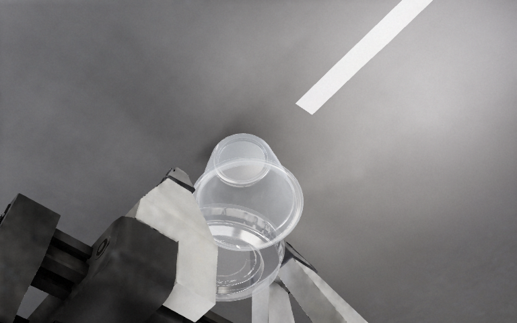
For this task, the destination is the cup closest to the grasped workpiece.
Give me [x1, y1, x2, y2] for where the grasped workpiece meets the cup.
[80, 3, 400, 323]
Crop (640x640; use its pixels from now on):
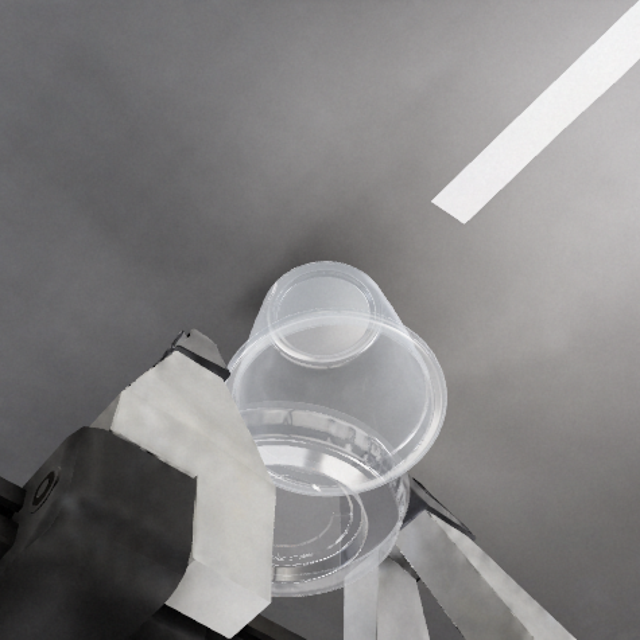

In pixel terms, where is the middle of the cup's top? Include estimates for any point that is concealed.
(333, 410)

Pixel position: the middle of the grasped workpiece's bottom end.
(282, 493)

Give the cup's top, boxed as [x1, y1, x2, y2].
[218, 312, 446, 497]

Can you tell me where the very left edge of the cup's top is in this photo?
(216, 418)

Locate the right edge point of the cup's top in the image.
(449, 403)

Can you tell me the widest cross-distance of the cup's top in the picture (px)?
230

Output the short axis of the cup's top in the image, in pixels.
184

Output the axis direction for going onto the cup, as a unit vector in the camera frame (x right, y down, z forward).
[-0.08, -0.52, 0.85]

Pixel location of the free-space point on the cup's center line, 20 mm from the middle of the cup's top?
(340, 479)

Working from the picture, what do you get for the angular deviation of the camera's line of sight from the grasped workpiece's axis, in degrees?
48

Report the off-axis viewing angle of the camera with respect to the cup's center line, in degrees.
36

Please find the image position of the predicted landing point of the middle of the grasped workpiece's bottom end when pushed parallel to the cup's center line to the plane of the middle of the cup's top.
(281, 460)

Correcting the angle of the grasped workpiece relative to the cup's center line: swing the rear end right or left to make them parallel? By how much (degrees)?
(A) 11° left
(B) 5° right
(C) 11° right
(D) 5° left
B

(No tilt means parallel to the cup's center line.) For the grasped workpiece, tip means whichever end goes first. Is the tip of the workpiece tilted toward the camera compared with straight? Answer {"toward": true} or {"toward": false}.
{"toward": true}

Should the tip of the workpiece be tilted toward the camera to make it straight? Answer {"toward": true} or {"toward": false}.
{"toward": false}

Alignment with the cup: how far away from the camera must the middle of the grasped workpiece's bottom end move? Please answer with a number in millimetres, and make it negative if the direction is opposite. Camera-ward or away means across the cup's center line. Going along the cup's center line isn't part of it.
-11

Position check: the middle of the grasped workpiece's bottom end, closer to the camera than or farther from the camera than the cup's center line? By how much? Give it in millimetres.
11 mm farther

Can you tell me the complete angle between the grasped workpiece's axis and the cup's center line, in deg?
8
